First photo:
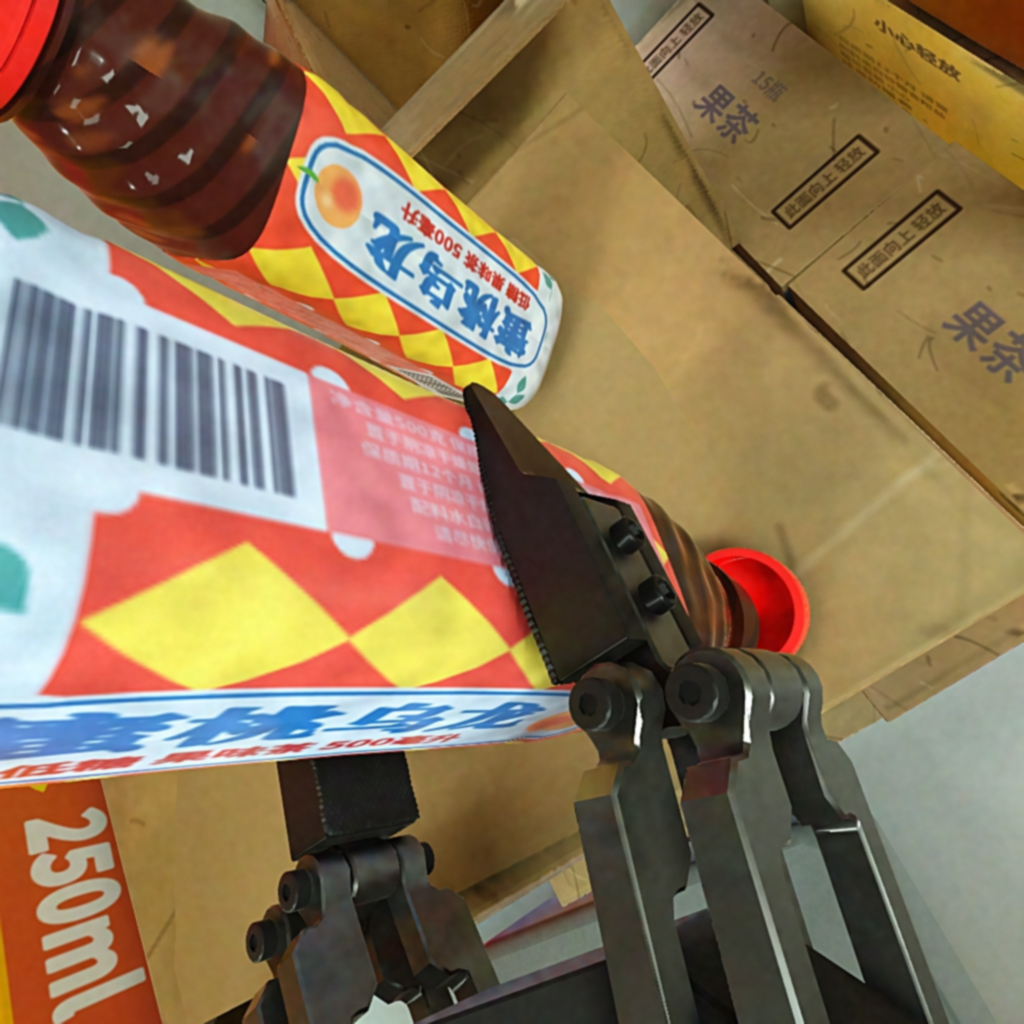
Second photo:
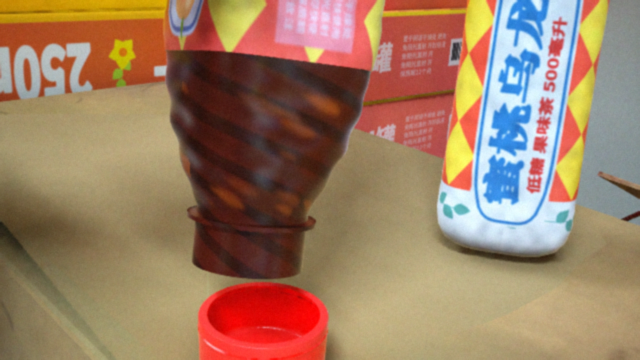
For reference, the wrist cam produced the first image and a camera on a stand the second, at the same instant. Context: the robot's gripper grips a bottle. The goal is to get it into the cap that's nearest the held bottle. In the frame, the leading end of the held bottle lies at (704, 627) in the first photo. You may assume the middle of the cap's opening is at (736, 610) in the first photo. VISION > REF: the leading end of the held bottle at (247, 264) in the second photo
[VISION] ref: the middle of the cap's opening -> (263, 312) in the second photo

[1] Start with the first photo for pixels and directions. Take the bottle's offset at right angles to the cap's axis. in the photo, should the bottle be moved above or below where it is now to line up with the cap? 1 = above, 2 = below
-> 1
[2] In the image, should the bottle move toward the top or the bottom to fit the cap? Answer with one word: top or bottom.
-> top
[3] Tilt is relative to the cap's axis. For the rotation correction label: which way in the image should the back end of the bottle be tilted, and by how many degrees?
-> Right, 12°
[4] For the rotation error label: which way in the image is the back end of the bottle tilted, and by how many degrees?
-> Left, 12°
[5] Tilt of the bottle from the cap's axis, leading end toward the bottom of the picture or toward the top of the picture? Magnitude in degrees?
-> down, 4 degrees
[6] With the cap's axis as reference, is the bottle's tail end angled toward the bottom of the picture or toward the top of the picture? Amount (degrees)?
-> up, 4 degrees
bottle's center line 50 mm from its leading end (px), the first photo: (606, 611)
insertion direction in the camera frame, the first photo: [0.52, 0.15, 0.84]
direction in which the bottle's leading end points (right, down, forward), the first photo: [0.69, 0.20, 0.70]
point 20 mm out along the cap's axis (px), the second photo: (266, 253)
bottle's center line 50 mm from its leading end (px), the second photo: (263, 101)
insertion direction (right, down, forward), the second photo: [-0.06, 0.94, 0.33]
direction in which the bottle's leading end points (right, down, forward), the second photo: [-0.10, 0.99, 0.11]
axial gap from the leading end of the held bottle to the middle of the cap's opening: 13.4 mm
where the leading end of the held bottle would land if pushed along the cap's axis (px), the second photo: (246, 302)
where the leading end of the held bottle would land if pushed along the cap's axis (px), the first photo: (716, 627)
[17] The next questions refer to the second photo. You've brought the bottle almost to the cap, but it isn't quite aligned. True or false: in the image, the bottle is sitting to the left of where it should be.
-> True
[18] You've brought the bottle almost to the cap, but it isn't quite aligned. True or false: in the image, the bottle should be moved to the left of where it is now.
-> False
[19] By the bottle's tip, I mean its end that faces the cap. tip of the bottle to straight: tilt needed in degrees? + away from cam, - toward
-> +13°
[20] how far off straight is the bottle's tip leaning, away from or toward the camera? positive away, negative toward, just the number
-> -13°
